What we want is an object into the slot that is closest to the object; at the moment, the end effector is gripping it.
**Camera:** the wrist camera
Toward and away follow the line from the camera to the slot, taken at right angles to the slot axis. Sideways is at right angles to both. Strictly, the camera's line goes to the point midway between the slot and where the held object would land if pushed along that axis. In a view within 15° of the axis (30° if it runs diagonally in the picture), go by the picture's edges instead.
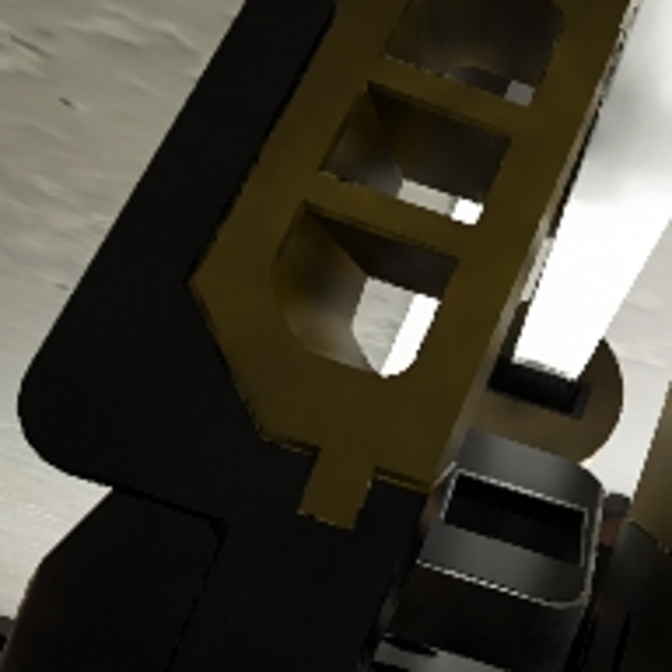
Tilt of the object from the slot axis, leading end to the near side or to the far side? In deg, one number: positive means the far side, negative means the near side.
6
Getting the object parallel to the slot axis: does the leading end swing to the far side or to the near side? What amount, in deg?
near side, 6°
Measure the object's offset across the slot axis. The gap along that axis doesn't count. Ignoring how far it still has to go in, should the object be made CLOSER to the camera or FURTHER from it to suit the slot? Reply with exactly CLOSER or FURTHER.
CLOSER
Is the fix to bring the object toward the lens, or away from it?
Toward the lens, 1.7 mm.
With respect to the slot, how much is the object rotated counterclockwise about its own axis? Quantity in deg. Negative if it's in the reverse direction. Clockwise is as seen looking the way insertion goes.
1
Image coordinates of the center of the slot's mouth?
(534, 385)
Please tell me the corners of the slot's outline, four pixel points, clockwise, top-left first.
(495, 356), (582, 384), (573, 415), (485, 387)
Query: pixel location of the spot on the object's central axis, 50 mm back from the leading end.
(575, 301)
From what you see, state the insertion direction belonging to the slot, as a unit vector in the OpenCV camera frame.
[-0.25, 0.32, 0.91]
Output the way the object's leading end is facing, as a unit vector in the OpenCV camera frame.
[-0.21, 0.23, 0.95]
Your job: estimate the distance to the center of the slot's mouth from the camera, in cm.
29.5 cm
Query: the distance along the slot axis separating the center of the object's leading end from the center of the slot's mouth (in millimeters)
8.6 mm
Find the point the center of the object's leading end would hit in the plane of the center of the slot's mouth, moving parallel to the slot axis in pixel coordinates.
(538, 379)
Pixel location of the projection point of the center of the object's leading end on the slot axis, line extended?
(540, 373)
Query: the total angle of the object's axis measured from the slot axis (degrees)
6°
